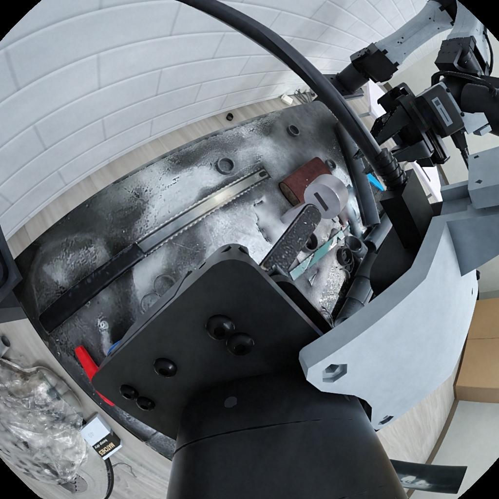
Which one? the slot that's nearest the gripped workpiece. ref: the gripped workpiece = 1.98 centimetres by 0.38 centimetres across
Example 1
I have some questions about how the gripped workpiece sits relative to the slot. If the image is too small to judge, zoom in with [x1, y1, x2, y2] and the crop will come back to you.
[270, 170, 370, 270]
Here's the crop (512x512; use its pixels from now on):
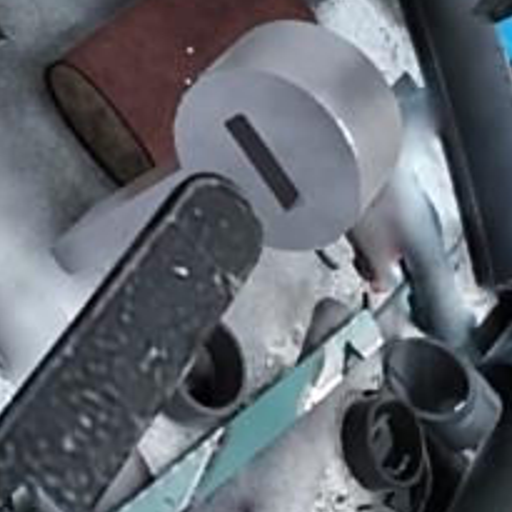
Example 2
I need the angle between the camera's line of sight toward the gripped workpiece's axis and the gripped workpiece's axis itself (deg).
43.8°
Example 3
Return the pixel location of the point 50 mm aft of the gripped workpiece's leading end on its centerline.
x=108, y=376
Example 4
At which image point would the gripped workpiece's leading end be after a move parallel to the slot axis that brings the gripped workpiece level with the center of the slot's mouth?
x=276, y=151
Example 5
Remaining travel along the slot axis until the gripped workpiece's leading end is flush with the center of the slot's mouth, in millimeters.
16.0 mm
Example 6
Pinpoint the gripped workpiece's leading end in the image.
x=237, y=194
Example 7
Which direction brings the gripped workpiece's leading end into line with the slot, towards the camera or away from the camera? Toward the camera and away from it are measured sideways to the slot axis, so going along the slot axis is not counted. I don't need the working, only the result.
Away
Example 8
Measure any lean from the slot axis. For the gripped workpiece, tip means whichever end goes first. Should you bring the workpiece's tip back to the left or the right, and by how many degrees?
The right, 5.0°
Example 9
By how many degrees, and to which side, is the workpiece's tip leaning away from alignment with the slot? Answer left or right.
5.0 degrees, left
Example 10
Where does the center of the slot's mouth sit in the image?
x=264, y=162
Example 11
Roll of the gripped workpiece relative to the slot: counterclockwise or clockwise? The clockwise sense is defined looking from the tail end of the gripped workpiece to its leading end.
Counterclockwise
